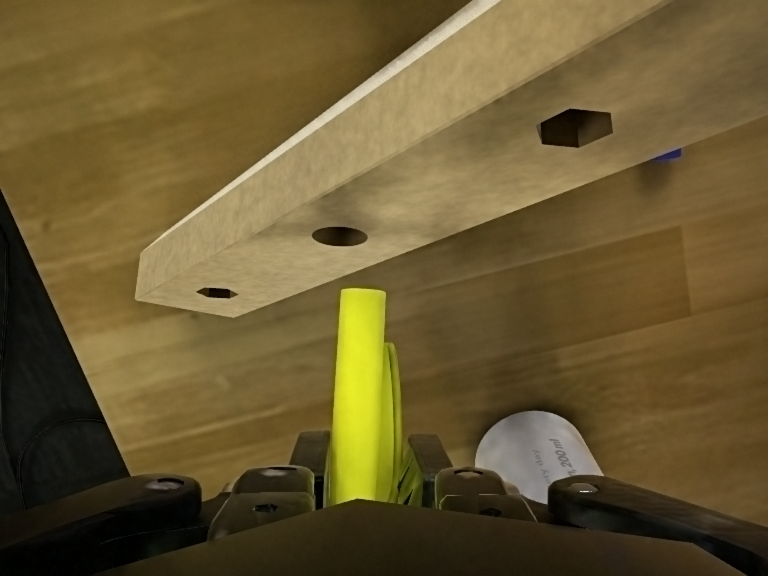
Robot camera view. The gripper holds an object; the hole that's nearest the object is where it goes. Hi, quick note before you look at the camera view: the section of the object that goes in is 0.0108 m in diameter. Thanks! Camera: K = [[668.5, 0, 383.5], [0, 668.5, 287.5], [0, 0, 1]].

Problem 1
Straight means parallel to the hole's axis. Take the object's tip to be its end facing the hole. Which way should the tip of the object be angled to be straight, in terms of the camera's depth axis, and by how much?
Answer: Away from the camera, 10°
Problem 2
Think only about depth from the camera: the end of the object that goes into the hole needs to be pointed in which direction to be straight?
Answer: Away from the camera
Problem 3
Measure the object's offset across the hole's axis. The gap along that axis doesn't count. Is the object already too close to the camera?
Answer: Yes
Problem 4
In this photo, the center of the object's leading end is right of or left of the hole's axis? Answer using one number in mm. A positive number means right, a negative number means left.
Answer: +6.2
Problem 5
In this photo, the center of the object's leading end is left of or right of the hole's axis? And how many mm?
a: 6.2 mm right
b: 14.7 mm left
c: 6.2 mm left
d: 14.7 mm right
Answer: a
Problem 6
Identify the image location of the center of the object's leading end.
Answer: (363, 290)
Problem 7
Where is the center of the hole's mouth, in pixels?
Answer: (339, 236)
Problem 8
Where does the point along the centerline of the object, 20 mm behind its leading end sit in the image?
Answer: (359, 375)
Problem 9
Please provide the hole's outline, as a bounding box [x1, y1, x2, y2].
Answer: [311, 226, 367, 246]
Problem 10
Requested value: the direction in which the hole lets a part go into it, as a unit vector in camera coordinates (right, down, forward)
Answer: [0.02, -0.96, 0.28]
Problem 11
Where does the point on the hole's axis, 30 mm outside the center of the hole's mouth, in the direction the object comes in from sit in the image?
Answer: (335, 355)
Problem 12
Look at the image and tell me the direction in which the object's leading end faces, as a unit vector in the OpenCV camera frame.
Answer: [0.04, -0.99, 0.11]
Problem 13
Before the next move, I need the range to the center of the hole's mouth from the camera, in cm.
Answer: 16.8 cm
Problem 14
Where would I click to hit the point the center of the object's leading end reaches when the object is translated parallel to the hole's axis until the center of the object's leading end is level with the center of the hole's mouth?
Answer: (365, 231)
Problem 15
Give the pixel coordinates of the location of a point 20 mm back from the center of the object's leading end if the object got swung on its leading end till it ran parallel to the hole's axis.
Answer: (360, 374)
